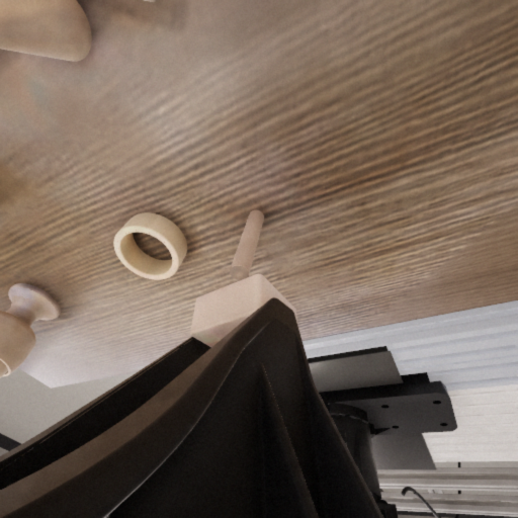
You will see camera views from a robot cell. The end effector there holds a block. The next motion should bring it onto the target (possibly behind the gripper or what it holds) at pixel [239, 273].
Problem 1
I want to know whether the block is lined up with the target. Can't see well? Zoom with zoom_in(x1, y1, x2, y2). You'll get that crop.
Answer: zoom_in(160, 230, 310, 380)
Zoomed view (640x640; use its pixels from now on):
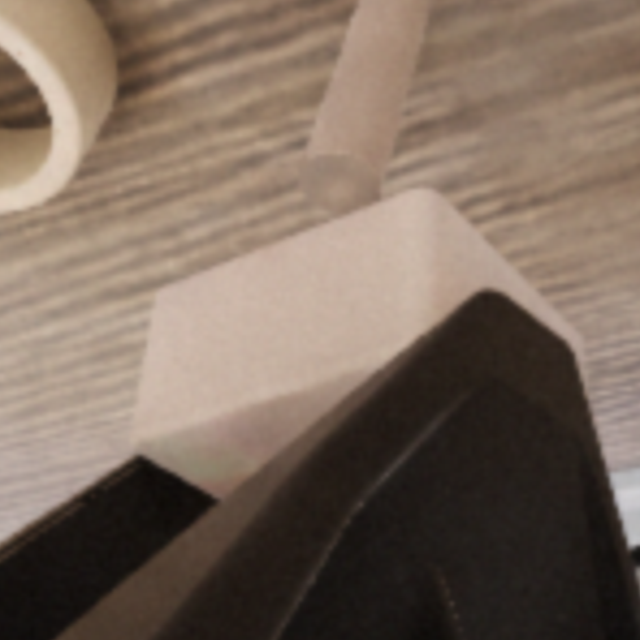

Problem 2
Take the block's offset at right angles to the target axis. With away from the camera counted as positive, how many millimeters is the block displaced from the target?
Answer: 1.8 mm

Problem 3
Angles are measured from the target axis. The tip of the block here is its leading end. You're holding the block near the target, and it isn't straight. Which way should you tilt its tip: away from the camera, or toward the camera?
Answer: away

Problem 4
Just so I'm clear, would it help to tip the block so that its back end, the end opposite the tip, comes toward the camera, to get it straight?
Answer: Yes

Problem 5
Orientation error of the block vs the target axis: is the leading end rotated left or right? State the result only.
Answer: Left

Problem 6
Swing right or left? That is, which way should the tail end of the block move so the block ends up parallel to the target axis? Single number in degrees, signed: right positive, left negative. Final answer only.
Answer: -9.7

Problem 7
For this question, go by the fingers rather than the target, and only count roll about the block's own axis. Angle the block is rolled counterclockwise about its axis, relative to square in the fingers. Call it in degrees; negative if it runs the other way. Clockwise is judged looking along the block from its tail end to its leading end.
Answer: -6.1

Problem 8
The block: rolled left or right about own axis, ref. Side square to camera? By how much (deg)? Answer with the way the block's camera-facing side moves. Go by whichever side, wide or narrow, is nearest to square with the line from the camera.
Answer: 35.4 degrees left

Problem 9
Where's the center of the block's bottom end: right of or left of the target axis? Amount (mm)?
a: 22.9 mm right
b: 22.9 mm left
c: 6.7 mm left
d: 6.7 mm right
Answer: d

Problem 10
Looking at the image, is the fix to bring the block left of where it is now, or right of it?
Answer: The fix is to bring it left.

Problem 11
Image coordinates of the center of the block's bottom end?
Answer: [374, 316]

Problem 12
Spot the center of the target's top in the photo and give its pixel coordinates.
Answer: [339, 185]

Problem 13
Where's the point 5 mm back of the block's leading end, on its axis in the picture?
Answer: [372, 363]

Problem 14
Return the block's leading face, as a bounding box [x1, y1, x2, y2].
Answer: [149, 180, 588, 421]

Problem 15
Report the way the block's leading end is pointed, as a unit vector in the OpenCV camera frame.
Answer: [0.01, -0.74, 0.67]

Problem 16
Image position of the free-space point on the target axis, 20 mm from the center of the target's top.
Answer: [294, 331]

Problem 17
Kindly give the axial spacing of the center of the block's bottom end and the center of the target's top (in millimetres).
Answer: 14.3

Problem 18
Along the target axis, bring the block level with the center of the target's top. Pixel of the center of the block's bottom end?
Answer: [399, 214]
